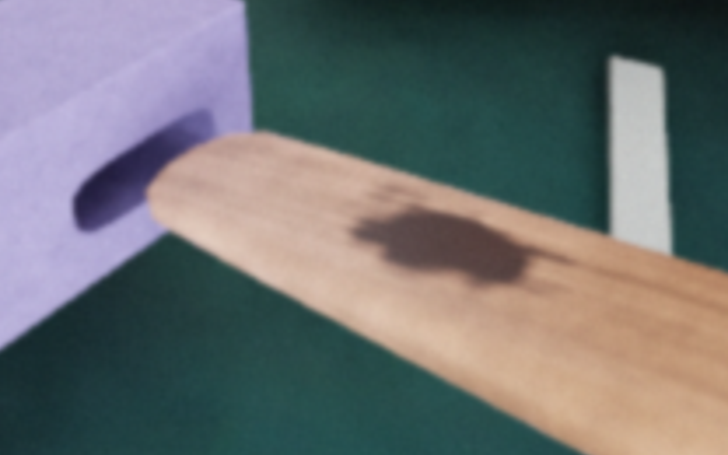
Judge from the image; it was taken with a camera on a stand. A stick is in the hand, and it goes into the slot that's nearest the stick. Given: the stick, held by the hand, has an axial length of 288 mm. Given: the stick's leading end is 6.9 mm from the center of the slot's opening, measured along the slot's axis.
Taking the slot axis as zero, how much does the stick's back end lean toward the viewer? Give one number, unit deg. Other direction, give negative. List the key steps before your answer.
Leading end at [180, 161]
50 mm back along its center line: [513, 300]
If it were straight, that would be at [512, 332]
The difference has a component of 11.6 px toward the viewer
At about 3.21 px/mm, that's 11.6 / 3.21 = 3.6 mm
Its back end leans asin(3.6 / 50) = 4° that way, so its leading end points away from the viewer
Answer: 4
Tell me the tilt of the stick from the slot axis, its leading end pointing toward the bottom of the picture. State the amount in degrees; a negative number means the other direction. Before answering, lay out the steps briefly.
Leading end at [180, 161]
50 mm back along its center line: [513, 300]
If it were straight, that would be at [512, 332]
The difference has a component of 28.9 px toward the top of the picture
At about 9.58 px/mm, that's 28.9 / 9.58 = 3.0 mm
Its back end leans asin(3.0 / 50) = 3° that way, so its leading end points toward the bottom of the picture
Answer: 3
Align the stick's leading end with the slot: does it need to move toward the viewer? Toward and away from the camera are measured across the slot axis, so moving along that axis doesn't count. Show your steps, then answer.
Leading end at [180, 161], slot at [147, 169]
Gap along the axis ≈ 6.9 mm
Pushed straight in, it lands at [145, 143]
Its miss has a component of 13.7 px toward the viewer
Scale that way ≈ 4.61 px/mm
Offset = 13.7 / 4.61 = 3.0 mm
Answer: No
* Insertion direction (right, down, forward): [-0.71, -0.38, 0.59]
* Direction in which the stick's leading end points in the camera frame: [-0.70, -0.30, 0.65]
